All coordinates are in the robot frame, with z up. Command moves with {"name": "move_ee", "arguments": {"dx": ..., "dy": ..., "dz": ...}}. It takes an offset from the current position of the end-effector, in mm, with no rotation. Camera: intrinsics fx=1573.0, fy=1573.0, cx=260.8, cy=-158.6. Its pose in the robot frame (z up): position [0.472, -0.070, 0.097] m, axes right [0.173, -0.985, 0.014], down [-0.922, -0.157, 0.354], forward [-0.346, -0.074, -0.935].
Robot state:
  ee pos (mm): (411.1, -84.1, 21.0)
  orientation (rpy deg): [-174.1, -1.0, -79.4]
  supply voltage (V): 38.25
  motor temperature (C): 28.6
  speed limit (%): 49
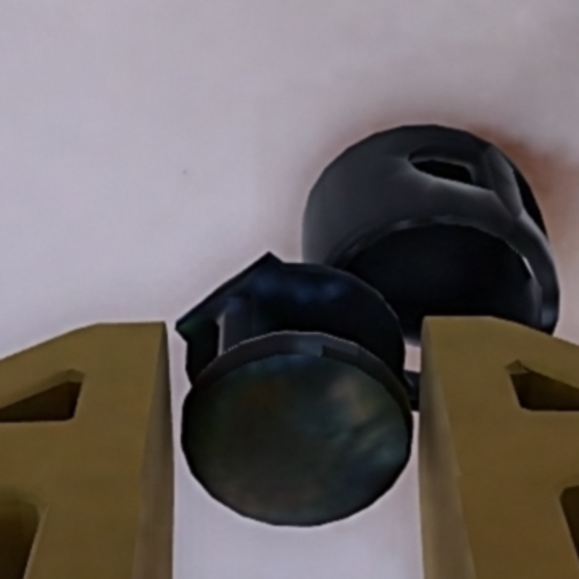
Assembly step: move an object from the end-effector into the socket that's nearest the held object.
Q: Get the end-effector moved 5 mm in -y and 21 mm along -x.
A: {"name": "move_ee", "arguments": {"dx": -21.0, "dy": -5.0, "dz": 0.0}}
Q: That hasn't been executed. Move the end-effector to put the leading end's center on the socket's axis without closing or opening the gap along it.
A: {"name": "move_ee", "arguments": {"dx": 0.2, "dy": -9.2, "dz": 0.0}}
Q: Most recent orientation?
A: [-174.1, -1.0, -79.4]
